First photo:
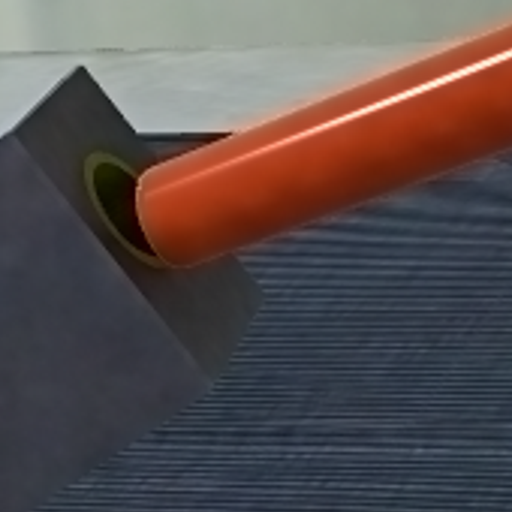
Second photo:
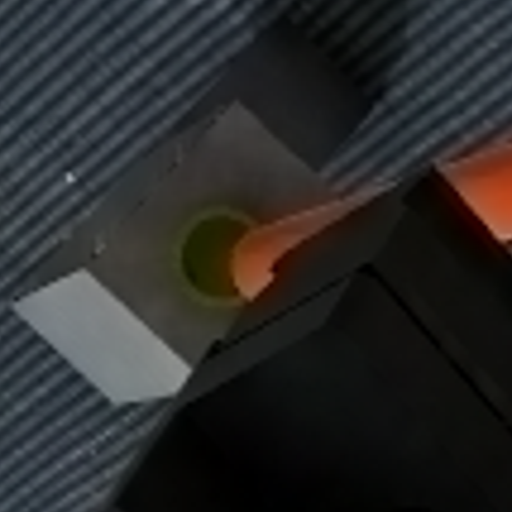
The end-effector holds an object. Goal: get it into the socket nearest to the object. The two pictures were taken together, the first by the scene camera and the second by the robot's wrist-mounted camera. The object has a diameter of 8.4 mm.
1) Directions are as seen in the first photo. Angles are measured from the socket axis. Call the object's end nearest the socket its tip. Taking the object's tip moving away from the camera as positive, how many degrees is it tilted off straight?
6°

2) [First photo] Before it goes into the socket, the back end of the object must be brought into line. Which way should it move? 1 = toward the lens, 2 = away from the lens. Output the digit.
2

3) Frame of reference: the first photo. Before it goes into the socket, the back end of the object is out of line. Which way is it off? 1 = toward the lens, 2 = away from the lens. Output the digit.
1

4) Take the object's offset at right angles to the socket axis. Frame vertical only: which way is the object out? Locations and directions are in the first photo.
Toward the bottom

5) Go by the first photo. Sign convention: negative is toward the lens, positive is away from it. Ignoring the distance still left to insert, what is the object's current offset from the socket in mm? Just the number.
-3.6

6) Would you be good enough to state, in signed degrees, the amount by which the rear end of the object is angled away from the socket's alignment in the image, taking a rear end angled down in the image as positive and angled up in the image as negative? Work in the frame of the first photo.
+12°
